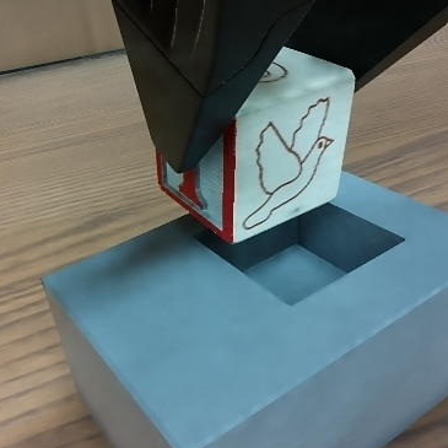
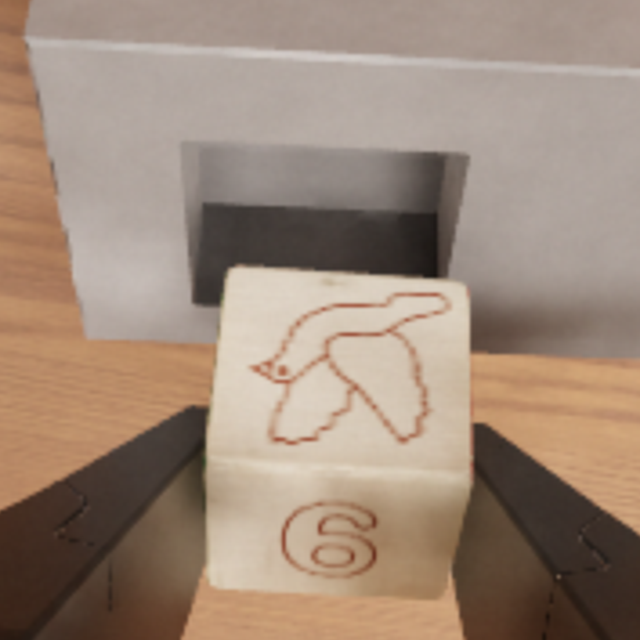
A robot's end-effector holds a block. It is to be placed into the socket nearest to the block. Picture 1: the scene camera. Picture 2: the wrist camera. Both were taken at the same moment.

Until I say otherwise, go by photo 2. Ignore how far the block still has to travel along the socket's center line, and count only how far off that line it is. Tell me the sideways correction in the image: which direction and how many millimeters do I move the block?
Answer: Left, 3.0 mm
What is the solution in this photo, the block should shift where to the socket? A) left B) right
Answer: A
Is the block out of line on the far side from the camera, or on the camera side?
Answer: On the far side from the camera, 13.3 mm.
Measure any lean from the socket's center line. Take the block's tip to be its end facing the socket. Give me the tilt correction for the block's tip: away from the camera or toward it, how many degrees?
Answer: Toward the camera, 5°
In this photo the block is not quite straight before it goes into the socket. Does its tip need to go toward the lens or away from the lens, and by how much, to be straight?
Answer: Toward the lens, 5°
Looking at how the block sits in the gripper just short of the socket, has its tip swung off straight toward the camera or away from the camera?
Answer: Its tip has swung 5° away from the camera.
